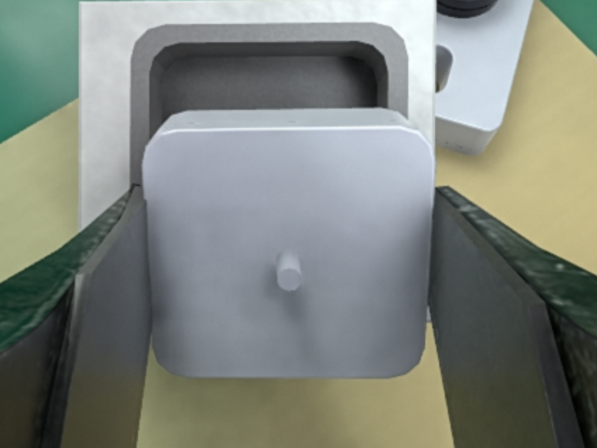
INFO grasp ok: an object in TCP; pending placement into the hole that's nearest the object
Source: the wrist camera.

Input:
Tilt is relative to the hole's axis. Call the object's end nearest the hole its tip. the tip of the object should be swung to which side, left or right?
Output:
right
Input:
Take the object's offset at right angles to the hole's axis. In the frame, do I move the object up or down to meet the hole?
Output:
up
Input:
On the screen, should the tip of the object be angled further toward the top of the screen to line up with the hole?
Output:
No
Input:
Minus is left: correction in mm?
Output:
-4 mm
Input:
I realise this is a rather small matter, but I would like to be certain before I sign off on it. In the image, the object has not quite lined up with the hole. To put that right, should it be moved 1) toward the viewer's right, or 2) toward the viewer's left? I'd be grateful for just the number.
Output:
2
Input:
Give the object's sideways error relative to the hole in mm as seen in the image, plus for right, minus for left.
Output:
+4 mm
